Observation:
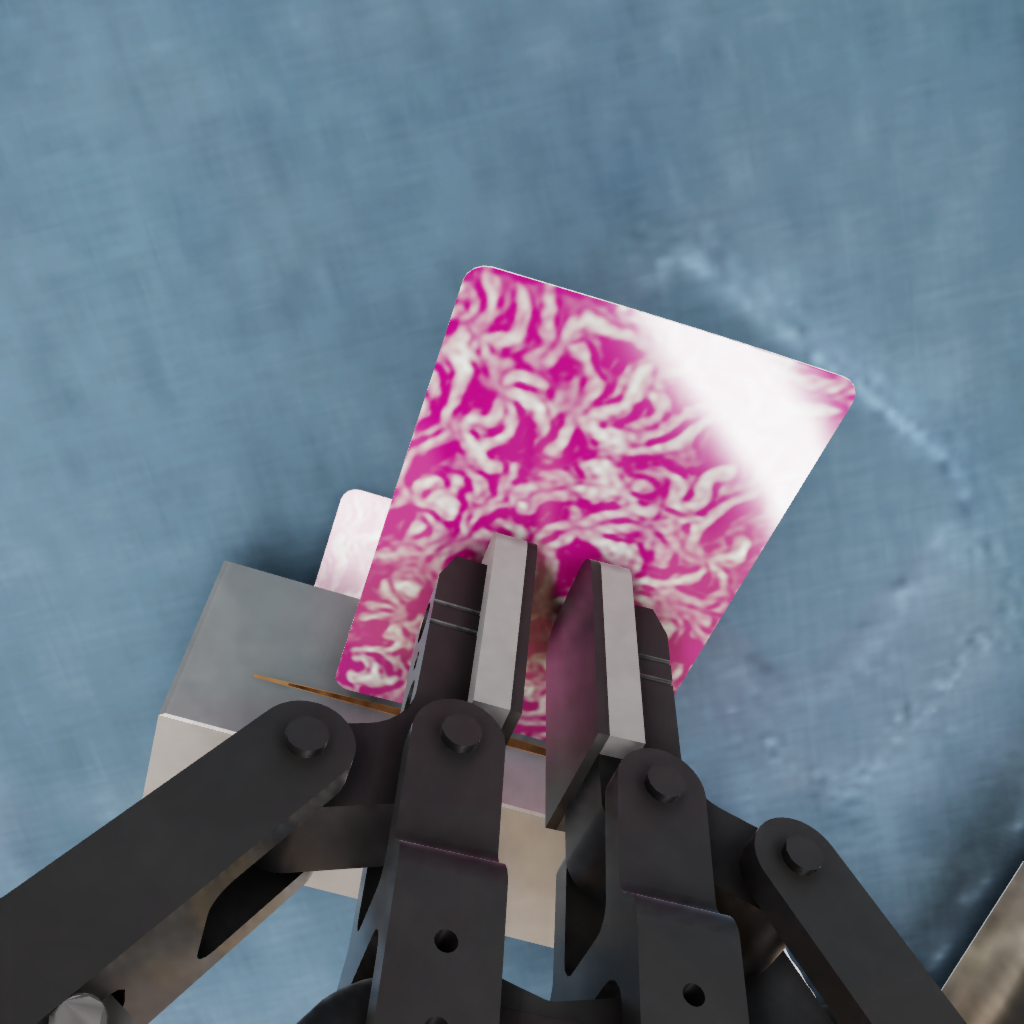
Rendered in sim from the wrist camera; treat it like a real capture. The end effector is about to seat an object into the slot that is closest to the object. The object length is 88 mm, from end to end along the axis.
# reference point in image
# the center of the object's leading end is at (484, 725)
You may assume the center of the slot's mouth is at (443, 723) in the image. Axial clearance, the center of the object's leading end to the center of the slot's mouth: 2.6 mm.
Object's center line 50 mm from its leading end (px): (577, 525)
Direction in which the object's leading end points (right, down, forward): [-0.30, 0.73, 0.61]
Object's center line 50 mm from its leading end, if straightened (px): (579, 524)
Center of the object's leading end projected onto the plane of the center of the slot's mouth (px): (480, 733)
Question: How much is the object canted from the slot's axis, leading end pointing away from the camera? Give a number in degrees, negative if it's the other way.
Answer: 1
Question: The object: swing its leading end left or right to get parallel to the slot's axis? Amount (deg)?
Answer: 0 deg
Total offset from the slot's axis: 7 mm
